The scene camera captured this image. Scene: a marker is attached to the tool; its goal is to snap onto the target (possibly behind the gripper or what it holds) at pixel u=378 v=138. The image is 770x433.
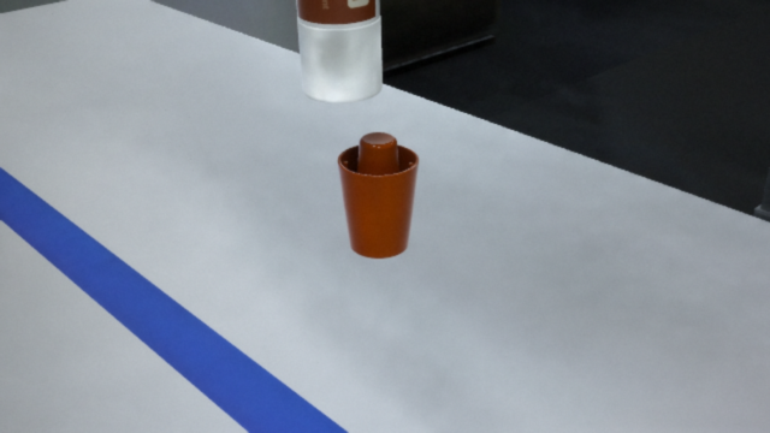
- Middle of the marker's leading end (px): (342,88)
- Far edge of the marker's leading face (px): (342,74)
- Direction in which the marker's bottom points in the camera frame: [0.02, 0.87, 0.49]
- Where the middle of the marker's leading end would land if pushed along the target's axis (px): (344,143)

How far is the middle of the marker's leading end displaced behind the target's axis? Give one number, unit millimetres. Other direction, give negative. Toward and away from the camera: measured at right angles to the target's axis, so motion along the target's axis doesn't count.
-2.6

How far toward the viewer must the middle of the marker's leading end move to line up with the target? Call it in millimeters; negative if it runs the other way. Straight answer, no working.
-2.6

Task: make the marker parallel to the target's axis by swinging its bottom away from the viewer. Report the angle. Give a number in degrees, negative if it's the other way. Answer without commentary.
-1
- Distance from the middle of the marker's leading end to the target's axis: 8.2 mm
